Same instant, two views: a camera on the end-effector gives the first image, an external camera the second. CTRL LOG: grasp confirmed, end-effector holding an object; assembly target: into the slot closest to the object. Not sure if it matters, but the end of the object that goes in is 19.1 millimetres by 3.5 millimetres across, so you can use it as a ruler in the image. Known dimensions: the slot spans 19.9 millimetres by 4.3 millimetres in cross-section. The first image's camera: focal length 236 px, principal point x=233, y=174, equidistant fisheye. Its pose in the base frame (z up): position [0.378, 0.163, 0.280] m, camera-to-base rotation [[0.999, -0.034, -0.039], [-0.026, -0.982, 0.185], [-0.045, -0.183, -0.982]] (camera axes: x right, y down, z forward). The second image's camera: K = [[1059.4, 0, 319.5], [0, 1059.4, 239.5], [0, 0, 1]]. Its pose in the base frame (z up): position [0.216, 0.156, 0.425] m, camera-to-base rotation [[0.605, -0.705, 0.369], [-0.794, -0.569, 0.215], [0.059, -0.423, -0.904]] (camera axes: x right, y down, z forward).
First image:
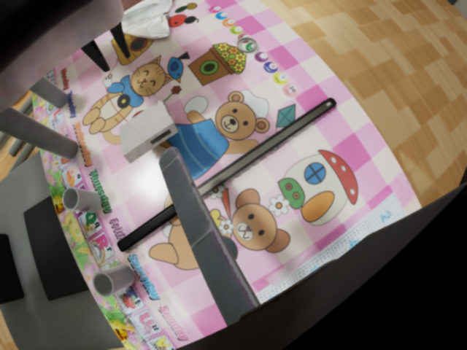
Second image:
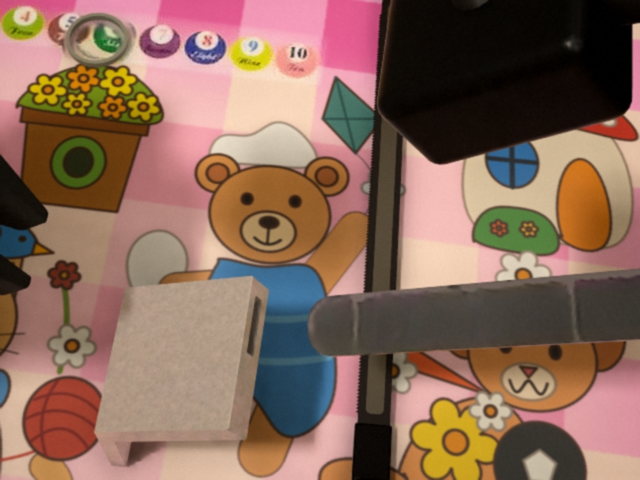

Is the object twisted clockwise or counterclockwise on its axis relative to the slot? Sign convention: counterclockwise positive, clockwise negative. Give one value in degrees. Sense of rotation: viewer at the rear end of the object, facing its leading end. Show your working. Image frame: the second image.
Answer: Across its leading end, its midline runs from x=309, y=345 to x=309, y=308
Matched to the slot, that would run from x=307, y=344 to x=311, y=309
So it's rolled about 15° counterclockwise
Answer: 15

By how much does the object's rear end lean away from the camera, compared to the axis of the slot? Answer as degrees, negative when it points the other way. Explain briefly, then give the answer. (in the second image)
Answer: If it were straight, the object would be seen about 63° from end-on
It's seen about 62° from end-on
Its rear end leans 63 - 62 = 1° towards the camera, so its leading end points away from the camera
Answer: -1

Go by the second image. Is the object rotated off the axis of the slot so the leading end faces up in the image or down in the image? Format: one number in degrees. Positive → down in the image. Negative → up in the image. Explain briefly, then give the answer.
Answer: Leading end at x=309, y=327
50 mm back along its center line: x=457, y=316
If it were straight, that would be at x=458, y=317
The difference has a component of 0.6 px up in the image
At about 3.38 px/mm, that's 0.6 / 3.38 = 0.2 mm
Its rear end leans asin(0.2 / 50) = 0° that way
Answer: 0

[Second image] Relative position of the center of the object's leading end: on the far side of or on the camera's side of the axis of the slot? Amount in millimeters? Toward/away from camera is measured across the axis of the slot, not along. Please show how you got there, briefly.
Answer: The second image: leading end at x=309, y=327, slot at x=254, y=326
The first image: leading end at x=166, y=151, slot at x=160, y=137
Let g be the gap along the axis, d the offset away from the second image's camera, and s the offset downward in the second image
s ≈ 1.6 mm
In the second image it looks 17.4 mm out along the axis: 0.86 g + 0.5 d = 17.4
In the first image it looks -0.1 mm across the axis (right is positive): 0.58 d - 0.81 s = -0.1
Solving: g = 19.0 mm, d = 2.1 mm
Answer: far side, 2.1 mm
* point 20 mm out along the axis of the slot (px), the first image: x=165, y=150
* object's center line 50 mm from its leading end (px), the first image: x=184, y=194
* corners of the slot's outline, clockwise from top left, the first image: x=149, y=141, x=169, y=129, x=171, y=132, x=152, y=145
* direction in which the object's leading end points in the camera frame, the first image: [-0.44, -0.62, 0.65]
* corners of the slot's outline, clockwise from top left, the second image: x=255, y=295, x=261, y=300, x=253, y=357, x=246, y=352
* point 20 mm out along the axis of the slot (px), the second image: x=309, y=322
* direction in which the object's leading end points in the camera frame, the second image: [-0.89, 0.10, 0.45]
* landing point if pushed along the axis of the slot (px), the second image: x=258, y=330
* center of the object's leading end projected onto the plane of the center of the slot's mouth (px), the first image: x=161, y=139

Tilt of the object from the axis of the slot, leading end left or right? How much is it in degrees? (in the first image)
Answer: 0 degrees
